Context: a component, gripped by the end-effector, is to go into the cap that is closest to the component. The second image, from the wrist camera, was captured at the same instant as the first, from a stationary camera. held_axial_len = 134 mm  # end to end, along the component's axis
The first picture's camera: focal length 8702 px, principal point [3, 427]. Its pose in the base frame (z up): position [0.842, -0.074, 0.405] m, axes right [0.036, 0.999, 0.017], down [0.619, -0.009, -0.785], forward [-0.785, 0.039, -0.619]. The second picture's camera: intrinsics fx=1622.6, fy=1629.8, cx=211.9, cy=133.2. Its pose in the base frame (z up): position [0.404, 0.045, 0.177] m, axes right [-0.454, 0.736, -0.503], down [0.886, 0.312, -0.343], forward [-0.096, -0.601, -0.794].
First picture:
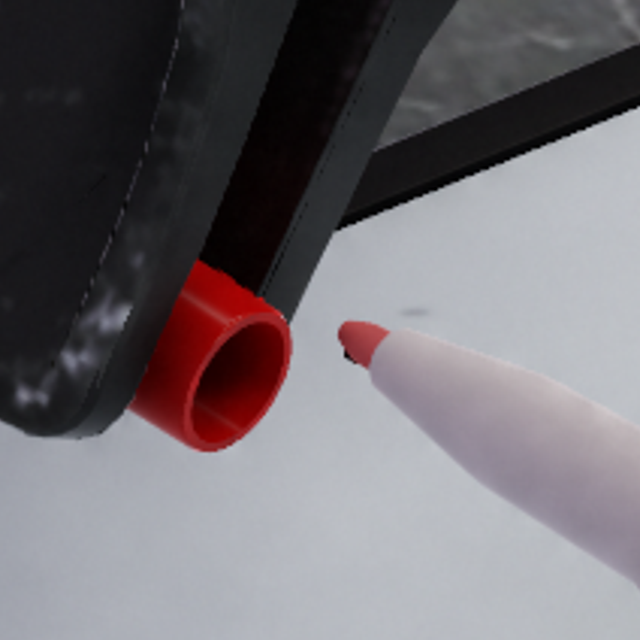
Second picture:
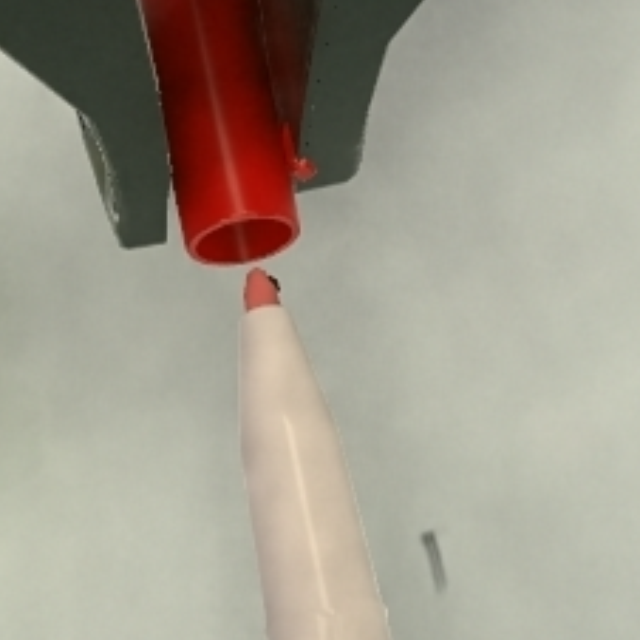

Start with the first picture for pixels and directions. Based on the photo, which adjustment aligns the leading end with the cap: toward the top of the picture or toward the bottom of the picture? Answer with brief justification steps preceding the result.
Leading end at [341, 329], cap at [238, 382]
Gap along the axis ≈ 5.7 mm
Pushed straight in, it lands at [277, 289]
Its miss has a component of 100.0 px toward the top of the picture
Scale that way ≈ 15.47 px/mm
Offset = 100.0 / 15.47 = 6.5 mm
Final answer: down

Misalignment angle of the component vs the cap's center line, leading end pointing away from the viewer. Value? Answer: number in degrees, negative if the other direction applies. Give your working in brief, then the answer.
If it were straight, the component would be seen about 59° from end-on
It's seen about 58° from end-on
Its back end leans 59 - 58 = 1° toward the viewer, so its leading end points away from the viewer
Final answer: 1

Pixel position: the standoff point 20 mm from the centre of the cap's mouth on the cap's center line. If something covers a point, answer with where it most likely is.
[464, 526]

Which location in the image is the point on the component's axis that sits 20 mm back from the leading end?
[573, 466]

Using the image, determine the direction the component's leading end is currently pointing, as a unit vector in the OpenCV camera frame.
[-0.71, -0.44, 0.55]

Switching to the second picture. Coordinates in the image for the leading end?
[256, 269]

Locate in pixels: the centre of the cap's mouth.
[244, 241]

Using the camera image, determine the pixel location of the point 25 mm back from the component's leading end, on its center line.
[315, 564]

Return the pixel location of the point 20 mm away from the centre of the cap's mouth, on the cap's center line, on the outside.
[289, 456]

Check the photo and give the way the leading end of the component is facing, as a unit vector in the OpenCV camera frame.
[-0.17, -0.86, 0.49]

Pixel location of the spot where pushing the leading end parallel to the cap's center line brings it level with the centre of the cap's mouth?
[243, 208]
